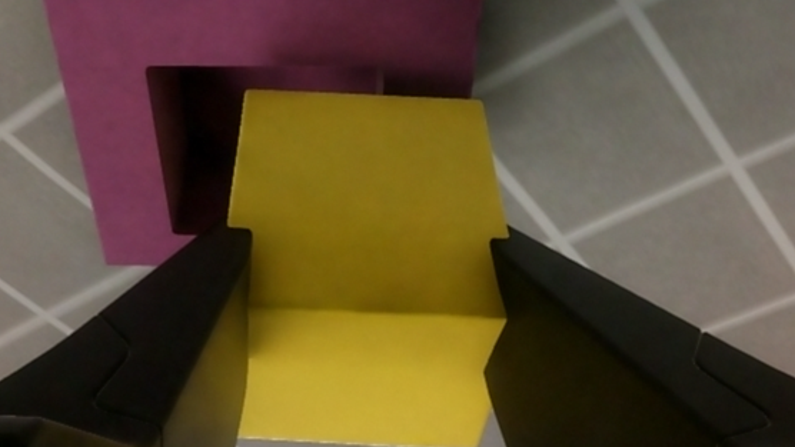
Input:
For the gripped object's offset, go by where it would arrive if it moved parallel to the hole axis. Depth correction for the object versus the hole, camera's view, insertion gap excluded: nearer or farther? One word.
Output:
farther
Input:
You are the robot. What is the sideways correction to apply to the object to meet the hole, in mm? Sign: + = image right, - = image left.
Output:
-13.8 mm
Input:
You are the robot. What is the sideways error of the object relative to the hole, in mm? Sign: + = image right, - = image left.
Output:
+13.8 mm
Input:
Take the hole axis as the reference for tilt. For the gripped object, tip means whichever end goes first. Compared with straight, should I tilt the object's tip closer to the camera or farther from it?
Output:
Farther from the camera.
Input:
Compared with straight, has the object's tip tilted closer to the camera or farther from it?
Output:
Closer to the camera.
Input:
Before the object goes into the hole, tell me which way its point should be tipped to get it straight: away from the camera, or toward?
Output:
Away
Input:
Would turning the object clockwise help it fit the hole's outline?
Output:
No.
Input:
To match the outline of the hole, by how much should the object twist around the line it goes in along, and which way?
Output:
Anticlockwise, 3.2°.
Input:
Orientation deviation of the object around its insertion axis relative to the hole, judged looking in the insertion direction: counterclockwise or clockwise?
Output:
clockwise
